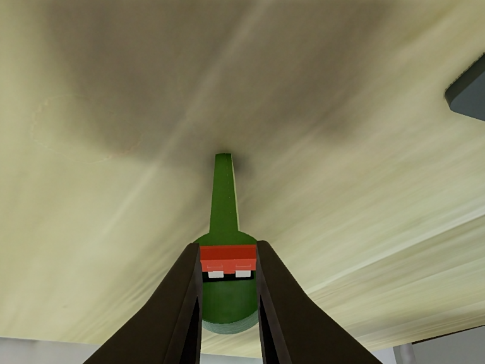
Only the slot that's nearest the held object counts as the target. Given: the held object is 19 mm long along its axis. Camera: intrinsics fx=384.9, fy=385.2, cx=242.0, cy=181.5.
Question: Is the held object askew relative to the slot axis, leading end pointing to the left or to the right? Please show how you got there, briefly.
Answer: Leading end at (229, 276)
10 mm back along its center line: (229, 264)
If it were straight, that would be at (226, 264)
The difference has a component of 2.6 px to the right
At about 3.28 px/mm, that's 2.6 / 3.28 = 0.8 mm
Its tail end leans asin(0.8 / 10) = 5° that way, so its leading end points to the left
Final answer: Left
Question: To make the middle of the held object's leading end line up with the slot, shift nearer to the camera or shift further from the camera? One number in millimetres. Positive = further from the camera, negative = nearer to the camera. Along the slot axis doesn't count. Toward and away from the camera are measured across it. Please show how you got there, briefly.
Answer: Leading end at (229, 276), slot at (223, 272)
Gap along the axis ≈ 1.1 mm
Pushed straight in, it lands at (230, 277)
Its miss has a component of 6.7 px nearer to the camera
Scale that way ≈ 2.87 px/mm
Offset = 6.7 / 2.87 = 2.3 mm
Final answer: 2.3
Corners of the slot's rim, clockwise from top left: (194, 266), (253, 262), (253, 279), (193, 282)
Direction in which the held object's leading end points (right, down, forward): [-0.01, 0.56, 0.83]
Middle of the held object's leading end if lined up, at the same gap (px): (223, 271)
